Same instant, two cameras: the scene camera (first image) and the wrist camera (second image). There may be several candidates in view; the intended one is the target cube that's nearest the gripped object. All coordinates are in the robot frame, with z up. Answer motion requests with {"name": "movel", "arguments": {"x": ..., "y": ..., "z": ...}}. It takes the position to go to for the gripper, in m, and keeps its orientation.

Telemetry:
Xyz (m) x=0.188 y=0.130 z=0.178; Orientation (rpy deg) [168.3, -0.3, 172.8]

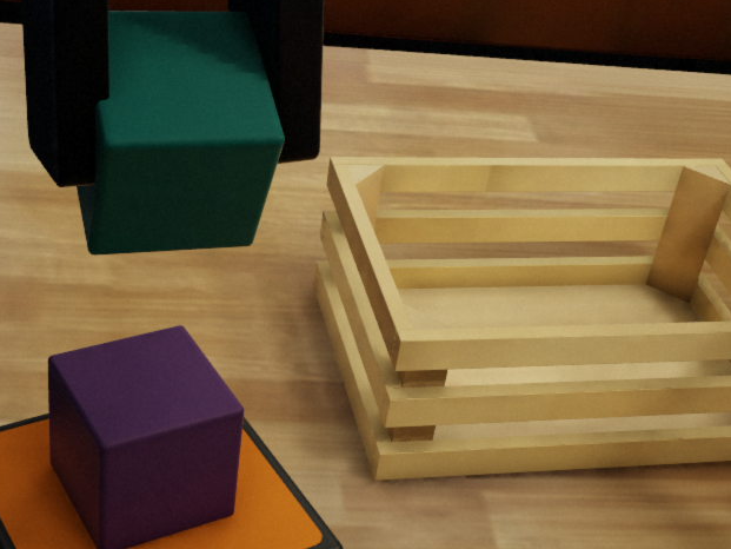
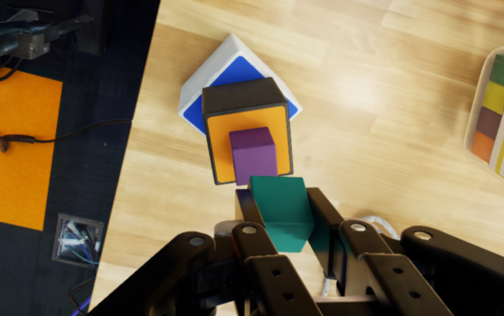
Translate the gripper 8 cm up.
{"name": "movel", "arguments": {"x": 0.188, "y": 0.130, "z": 0.258}}
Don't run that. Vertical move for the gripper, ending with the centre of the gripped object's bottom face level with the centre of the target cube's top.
{"name": "movel", "arguments": {"x": 0.188, "y": 0.130, "z": 0.144}}
